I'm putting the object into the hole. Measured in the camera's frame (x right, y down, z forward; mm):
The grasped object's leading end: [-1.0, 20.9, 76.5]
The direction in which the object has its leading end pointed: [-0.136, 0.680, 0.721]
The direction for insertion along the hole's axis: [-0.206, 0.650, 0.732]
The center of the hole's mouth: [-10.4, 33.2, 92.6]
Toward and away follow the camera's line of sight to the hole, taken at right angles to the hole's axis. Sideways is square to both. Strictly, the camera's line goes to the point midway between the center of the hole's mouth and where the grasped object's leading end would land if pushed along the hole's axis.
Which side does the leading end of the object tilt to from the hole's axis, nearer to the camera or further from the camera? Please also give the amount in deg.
0°
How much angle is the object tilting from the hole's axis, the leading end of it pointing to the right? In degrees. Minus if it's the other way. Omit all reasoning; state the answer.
4
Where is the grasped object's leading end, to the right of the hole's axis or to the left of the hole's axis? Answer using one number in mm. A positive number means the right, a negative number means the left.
5.2
